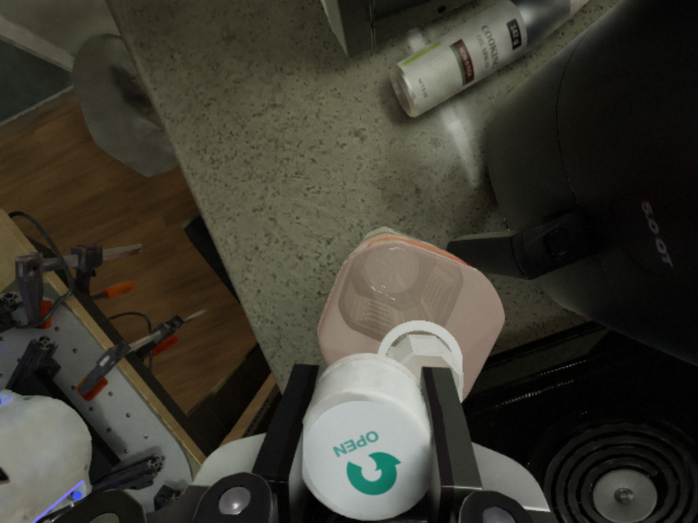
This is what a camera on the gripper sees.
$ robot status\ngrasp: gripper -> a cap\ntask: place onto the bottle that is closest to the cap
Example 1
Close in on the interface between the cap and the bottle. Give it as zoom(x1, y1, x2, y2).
zoom(170, 183, 510, 523)
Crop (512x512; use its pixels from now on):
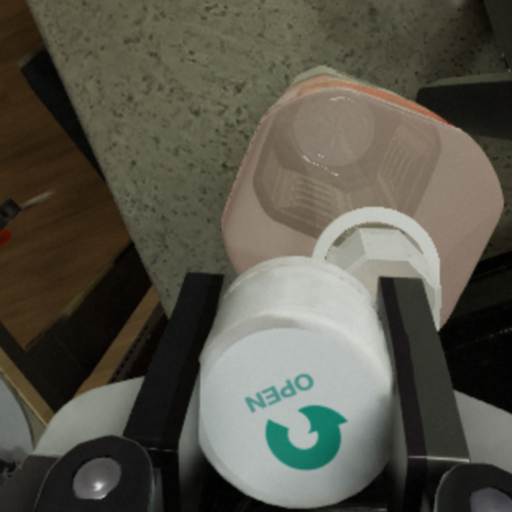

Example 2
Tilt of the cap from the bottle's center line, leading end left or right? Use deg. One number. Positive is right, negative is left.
-1
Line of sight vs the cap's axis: 27°
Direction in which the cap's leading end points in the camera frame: [0.07, -0.10, 0.99]

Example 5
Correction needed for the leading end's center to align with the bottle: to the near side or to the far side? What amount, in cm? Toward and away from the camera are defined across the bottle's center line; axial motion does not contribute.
0.58 cm to the far side

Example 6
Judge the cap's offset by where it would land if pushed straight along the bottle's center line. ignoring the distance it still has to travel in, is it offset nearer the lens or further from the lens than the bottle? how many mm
nearer the lens, 5.8 mm
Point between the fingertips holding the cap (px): [301, 315]
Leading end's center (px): [298, 338]
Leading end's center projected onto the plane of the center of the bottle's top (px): [302, 287]

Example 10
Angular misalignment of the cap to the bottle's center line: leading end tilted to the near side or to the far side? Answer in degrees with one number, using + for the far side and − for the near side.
1

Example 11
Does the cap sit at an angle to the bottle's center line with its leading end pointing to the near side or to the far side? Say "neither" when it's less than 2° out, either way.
neither

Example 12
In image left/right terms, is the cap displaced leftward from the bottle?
Yes

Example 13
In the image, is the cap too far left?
Yes
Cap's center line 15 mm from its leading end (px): [296, 387]
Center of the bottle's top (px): [385, 305]
